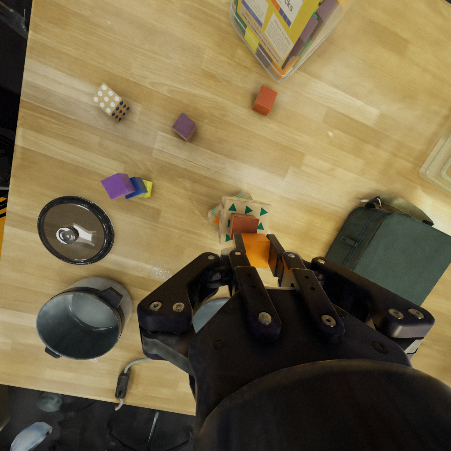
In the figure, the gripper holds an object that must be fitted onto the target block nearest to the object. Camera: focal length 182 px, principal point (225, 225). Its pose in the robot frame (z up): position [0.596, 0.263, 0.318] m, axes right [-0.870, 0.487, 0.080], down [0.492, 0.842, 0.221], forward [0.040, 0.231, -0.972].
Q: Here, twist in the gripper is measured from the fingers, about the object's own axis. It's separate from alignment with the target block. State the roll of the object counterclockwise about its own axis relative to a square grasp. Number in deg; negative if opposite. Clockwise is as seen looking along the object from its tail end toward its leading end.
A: 0
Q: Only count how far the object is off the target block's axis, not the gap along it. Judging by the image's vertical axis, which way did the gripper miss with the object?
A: Down
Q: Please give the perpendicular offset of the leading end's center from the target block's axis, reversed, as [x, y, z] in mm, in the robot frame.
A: [-2.5, -16.1, 0.0]
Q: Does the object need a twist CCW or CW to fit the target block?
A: It needs a 6° twist CW.
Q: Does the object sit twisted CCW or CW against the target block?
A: It sits twisted 6° CCW.
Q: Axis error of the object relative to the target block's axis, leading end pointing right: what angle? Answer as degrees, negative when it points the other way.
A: 3
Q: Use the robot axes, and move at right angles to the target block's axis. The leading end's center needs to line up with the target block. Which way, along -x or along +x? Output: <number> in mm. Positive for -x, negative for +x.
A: 2.5
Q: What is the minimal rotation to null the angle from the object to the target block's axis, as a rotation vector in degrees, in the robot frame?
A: [-1, -3, 0]
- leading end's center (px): (250, 245)
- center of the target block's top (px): (244, 229)
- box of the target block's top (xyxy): [230, 215, 259, 242]
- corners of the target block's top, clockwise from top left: (234, 215), (259, 219), (255, 242), (230, 239)
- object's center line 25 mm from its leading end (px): (255, 254)
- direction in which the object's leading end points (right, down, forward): [-0.02, -0.22, 0.97]
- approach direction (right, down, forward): [-0.08, -0.22, 0.97]
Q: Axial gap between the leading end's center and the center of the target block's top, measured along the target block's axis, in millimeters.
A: Can't tell exactly at this size: probably 0 to 20 mm. A closer look would help.
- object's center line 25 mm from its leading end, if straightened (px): (256, 254)
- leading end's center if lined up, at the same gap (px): (245, 230)
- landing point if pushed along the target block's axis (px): (249, 244)
